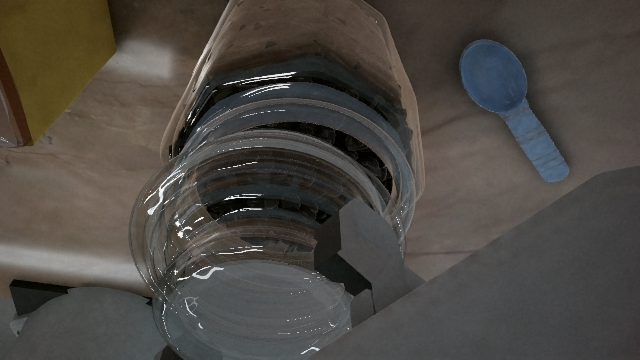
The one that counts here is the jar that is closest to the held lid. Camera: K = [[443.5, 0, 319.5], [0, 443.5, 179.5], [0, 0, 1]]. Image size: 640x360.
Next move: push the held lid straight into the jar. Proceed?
Not yet. Tilt the held lid's rear end 4.6° farther from the camera, pivoting on its leading end. Move the held lid 7.6 mm right and 2.0 mm farther from the camera. Then push it straight in.
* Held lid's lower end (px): (273, 223)
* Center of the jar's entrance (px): (293, 215)
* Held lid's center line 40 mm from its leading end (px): (262, 308)
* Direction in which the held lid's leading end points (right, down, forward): [-0.01, -0.56, 0.83]
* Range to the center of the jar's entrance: 17.5 cm
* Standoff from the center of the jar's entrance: 7.4 mm
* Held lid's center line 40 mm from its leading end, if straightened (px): (264, 315)
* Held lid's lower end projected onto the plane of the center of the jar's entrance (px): (274, 210)
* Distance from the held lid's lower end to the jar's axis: 7.9 mm
